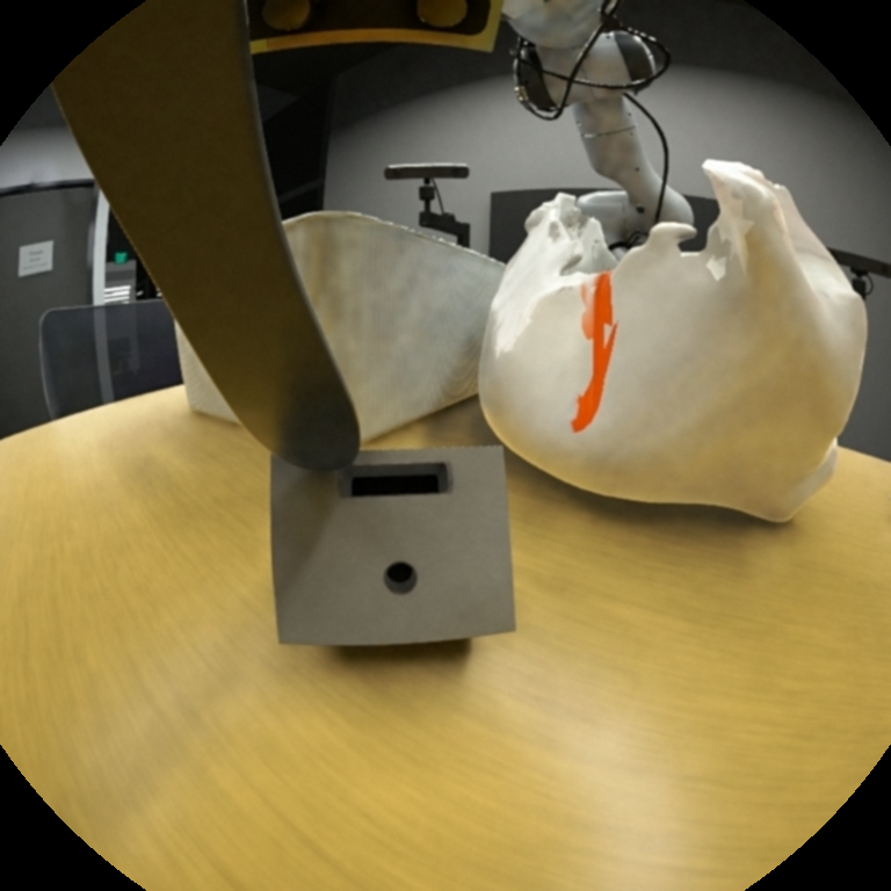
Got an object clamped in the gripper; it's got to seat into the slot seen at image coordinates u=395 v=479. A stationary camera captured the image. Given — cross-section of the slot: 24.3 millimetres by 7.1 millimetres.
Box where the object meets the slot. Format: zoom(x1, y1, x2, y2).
zoom(130, 240, 470, 580)
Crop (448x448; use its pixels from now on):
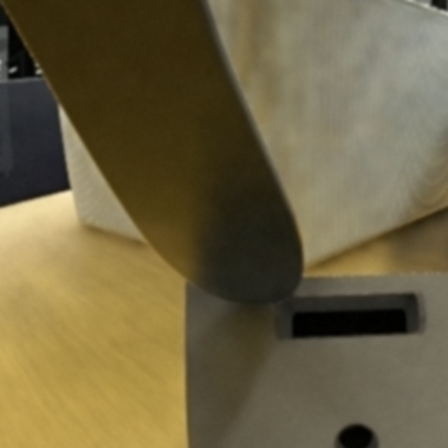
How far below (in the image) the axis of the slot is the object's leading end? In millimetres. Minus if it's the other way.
-2
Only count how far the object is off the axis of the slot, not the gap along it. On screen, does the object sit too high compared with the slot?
Yes
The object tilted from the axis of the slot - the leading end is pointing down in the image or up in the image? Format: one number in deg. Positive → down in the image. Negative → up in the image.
6.7
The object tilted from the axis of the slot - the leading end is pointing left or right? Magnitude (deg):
Right, 0.9 degrees
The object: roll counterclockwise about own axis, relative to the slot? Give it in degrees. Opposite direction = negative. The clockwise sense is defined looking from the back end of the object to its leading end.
-0.5
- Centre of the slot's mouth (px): (349, 315)
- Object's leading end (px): (258, 299)
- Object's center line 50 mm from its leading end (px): (155, 119)
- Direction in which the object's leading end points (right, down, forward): [-0.12, 0.34, 0.93]
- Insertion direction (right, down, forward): [-0.14, 0.23, 0.96]
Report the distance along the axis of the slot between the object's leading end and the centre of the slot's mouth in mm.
Can't tell exactly when looking along the axis: roughly 0 to 5 mm. A look from the side would help.
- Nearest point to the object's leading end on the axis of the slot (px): (349, 314)
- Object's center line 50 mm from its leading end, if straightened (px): (148, 183)
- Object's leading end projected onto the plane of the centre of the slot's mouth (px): (259, 300)
